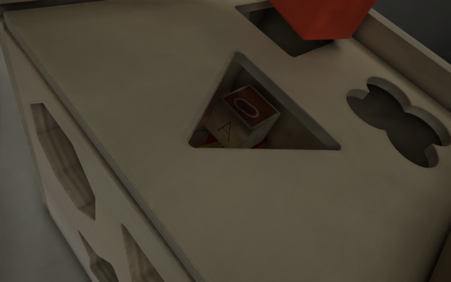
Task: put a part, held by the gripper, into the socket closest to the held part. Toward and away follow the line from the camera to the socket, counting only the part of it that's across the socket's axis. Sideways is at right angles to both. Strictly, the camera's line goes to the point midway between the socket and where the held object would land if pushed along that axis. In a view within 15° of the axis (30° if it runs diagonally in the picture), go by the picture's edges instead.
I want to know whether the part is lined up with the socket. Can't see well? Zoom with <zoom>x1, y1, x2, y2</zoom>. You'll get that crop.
<zoom>200, 0, 410, 210</zoom>
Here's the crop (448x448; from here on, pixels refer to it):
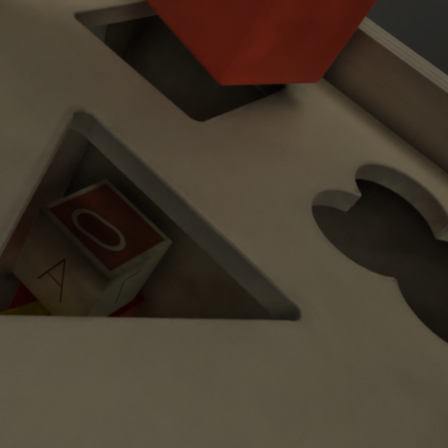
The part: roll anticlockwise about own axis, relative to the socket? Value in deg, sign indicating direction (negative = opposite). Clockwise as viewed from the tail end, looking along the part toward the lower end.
-15.4
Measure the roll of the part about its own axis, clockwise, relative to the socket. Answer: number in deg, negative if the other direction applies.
15.4
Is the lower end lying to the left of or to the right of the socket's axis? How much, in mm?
right, 7 mm
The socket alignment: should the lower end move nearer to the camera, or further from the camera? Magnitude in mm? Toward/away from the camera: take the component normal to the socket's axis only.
nearer, 4 mm
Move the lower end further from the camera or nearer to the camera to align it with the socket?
nearer
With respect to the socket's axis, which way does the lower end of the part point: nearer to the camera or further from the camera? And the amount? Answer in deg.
further, 0.2°
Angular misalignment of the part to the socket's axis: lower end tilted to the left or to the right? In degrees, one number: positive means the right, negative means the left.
0.5
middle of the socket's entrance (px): (183, 52)
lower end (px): (230, 42)
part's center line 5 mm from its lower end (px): (242, 19)
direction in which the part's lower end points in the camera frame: [-0.31, 0.60, 0.74]
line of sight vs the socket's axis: 66.2°
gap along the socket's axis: 4 mm
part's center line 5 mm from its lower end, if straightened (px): (243, 19)
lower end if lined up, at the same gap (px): (194, 33)
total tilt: 0.5°
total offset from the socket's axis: 8 mm
